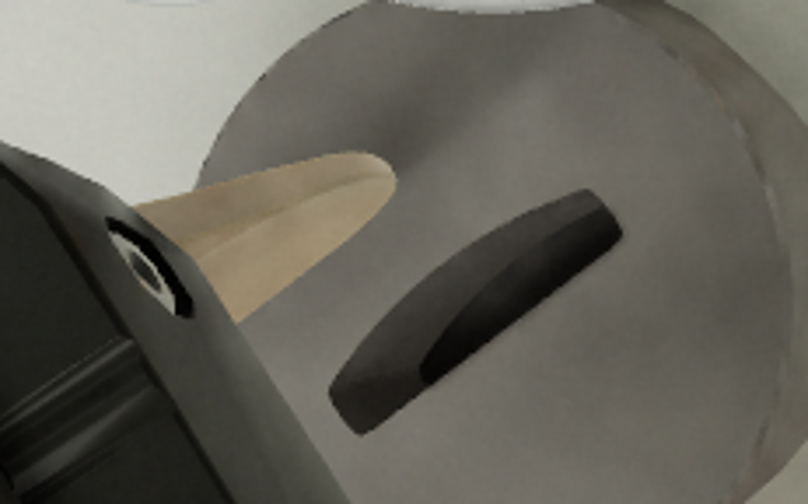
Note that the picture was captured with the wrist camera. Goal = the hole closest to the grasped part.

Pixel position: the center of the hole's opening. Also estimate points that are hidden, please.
(462, 305)

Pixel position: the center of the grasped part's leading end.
(290, 268)

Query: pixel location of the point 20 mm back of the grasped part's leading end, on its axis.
(222, 269)

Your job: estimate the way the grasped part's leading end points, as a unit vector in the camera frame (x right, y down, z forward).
[0.30, -0.05, 0.95]

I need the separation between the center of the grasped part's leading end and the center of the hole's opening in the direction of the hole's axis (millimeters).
27.5 mm

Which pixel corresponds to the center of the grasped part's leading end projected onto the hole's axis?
(366, 322)

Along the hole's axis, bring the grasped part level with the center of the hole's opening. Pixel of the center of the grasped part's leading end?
(394, 257)

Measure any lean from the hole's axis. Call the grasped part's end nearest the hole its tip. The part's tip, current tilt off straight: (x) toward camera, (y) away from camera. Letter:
y

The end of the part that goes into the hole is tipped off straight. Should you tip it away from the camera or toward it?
toward

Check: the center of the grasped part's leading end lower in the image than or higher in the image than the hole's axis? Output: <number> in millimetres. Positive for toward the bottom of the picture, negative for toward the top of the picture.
-5.6

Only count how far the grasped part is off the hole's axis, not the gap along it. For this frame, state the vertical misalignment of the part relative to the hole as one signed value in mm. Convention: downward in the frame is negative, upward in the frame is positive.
+5.6 mm

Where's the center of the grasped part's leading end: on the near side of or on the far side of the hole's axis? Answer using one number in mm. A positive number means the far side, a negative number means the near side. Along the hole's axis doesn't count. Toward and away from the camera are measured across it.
6.5

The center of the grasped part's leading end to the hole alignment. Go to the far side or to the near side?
near side
